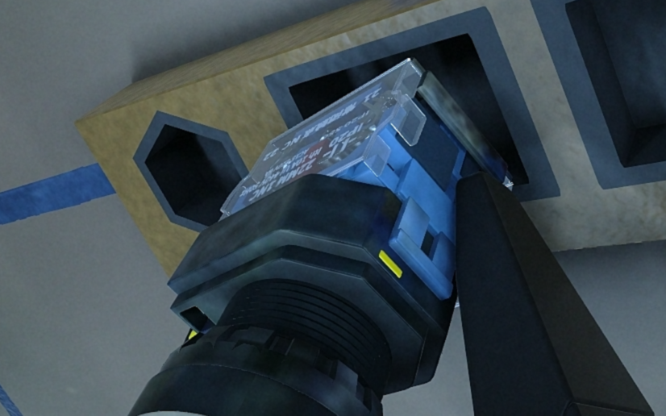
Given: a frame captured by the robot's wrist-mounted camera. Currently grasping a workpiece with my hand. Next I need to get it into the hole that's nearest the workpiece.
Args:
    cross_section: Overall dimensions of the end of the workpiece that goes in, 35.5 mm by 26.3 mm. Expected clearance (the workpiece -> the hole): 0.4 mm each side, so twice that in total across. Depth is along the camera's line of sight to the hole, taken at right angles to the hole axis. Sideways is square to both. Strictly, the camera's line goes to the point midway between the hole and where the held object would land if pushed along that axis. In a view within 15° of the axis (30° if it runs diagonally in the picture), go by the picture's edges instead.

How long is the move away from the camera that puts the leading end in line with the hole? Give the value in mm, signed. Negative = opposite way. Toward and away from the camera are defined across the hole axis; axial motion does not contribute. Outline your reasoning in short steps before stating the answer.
Leading end at x=387, y=158, hole at x=403, y=132
Gap along the axis ≈ 8.4 mm
Pushed straight in, it lands at x=407, y=133
Its miss has a component of 2.3 px toward the camera
Scale that way ≈ 4.71 px/mm
Offset = 2.3 / 4.71 = 0.5 mm
Answer: 0.5
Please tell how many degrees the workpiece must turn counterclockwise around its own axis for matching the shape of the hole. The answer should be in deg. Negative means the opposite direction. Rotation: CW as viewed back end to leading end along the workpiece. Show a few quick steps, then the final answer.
Across its leading end, its midline runs from x=335, y=99 to x=436, y=213
Matched to the hole, that would run from x=349, y=92 to x=422, y=217
So it's rolled about 12° counterclockwise
Answer: -12
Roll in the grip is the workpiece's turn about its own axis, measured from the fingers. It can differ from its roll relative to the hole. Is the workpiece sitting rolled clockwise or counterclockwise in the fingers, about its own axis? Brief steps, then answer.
Across its leading end, its midline runs from x=335, y=99 to x=436, y=213
Square in the fingers, that would run from x=342, y=95 to x=429, y=216
So it's rolled about 7° counterclockwise
Answer: counterclockwise
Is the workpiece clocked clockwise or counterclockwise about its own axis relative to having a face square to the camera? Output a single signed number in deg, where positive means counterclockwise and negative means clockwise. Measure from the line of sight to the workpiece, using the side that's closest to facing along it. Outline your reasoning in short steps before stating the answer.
Across its leading end, its midline runs from x=335, y=99 to x=436, y=213
Square to the camera, that would run from x=313, y=125 to x=462, y=190
So it's rolled about 32° clockwise
Answer: -32
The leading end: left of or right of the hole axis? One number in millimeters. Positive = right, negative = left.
0.6
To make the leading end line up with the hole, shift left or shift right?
left
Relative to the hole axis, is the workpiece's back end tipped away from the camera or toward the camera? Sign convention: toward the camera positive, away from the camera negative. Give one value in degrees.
-1
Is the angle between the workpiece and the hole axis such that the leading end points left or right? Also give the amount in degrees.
left, 10°
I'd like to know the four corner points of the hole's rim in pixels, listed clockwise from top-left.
x=287, y=86, x=468, y=31, x=530, y=183, x=350, y=213
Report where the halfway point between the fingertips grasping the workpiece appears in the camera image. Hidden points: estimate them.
x=359, y=225
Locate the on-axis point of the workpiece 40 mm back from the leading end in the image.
x=301, y=354
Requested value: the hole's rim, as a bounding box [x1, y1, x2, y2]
[287, 31, 530, 213]
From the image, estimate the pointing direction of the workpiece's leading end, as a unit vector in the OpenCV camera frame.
[0.31, -0.60, 0.73]
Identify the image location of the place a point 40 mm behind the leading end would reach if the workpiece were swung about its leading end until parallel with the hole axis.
x=258, y=320
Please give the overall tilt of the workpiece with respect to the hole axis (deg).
10°
